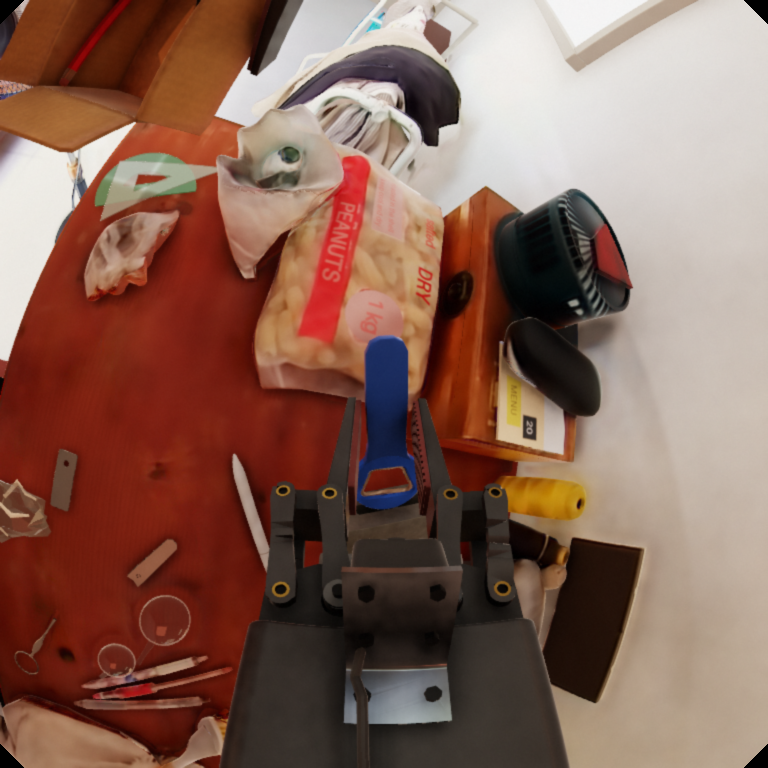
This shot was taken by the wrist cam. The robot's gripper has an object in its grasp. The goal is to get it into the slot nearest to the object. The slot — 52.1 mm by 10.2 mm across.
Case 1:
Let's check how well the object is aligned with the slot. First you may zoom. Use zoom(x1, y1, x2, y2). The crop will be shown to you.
zoom(250, 260, 550, 560)
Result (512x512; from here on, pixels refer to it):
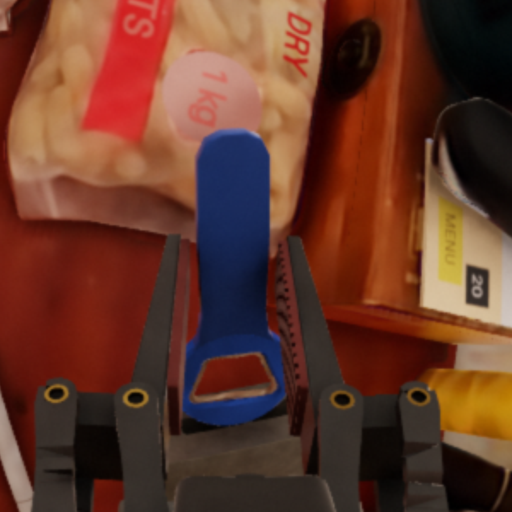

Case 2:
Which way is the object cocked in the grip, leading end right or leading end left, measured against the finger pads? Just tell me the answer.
right

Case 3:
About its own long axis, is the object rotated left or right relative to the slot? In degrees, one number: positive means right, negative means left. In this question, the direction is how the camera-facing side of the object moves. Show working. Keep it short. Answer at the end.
Across its leading end, its midline runs from (212, 423) to (252, 418)
Matched to the slot, that would run from (213, 424) to (252, 416)
So it's rolled about 6° left
=> -6

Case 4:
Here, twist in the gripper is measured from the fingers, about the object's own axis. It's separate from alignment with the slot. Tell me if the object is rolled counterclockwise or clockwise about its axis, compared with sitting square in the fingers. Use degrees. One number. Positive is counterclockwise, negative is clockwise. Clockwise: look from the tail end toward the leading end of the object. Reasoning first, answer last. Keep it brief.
Across its leading end, its midline runs from (212, 423) to (252, 418)
Square in the fingers, that would run from (212, 421) to (253, 420)
So it's rolled about 10° counterclockwise
=> 10

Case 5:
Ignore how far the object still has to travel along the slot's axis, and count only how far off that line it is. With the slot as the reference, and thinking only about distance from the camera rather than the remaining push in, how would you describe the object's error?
Closer to the camera than the target

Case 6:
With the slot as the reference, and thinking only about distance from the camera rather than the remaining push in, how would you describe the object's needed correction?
Further from the camera

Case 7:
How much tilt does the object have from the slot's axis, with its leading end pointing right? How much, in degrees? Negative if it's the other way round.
1
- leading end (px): (232, 420)
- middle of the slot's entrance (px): (239, 416)
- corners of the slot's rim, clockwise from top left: (178, 419), (290, 398), (298, 412), (183, 435)
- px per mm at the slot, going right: 2.3
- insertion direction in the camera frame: [-0.01, 0.91, 0.41]
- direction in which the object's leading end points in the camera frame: [0.00, 0.91, 0.42]
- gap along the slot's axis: 6.8 mm
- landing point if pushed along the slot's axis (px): (232, 432)
